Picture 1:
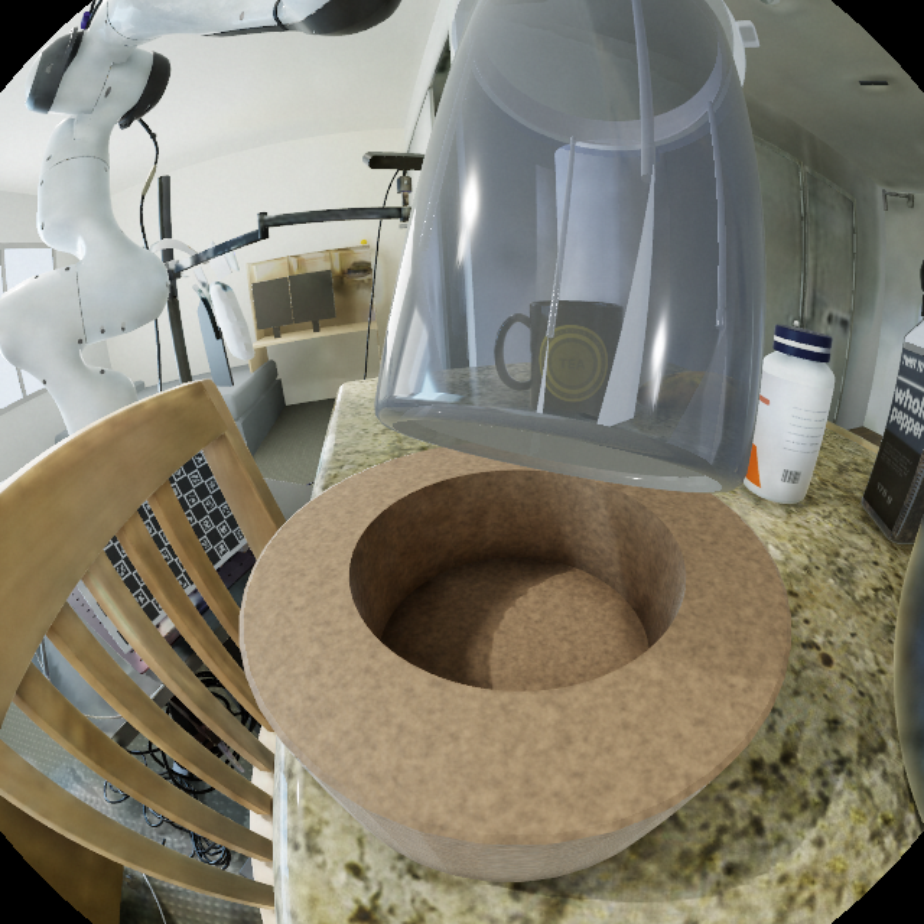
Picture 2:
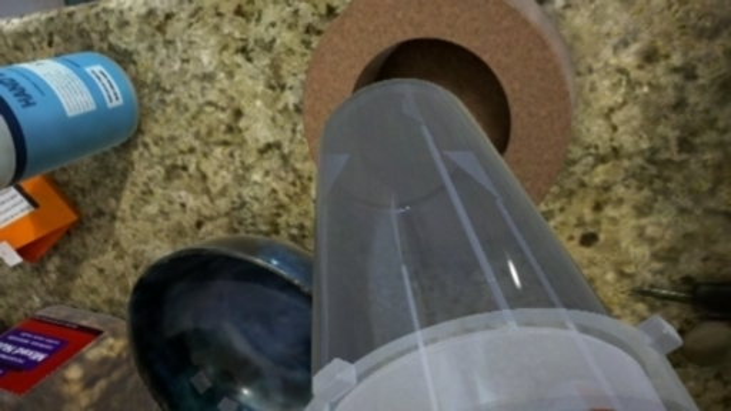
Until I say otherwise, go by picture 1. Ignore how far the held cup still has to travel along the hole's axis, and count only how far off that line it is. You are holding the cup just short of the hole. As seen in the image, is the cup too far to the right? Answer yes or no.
Yes
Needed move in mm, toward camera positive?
-5.5 mm
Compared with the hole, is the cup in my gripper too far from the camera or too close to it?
It's too close to the camera.
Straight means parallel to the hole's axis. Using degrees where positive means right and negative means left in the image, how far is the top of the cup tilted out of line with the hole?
9°
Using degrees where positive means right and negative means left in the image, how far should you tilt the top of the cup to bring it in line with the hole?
-9°
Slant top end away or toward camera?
toward
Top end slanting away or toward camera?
away
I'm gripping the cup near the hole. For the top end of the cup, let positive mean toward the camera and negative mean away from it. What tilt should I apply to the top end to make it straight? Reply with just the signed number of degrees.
30
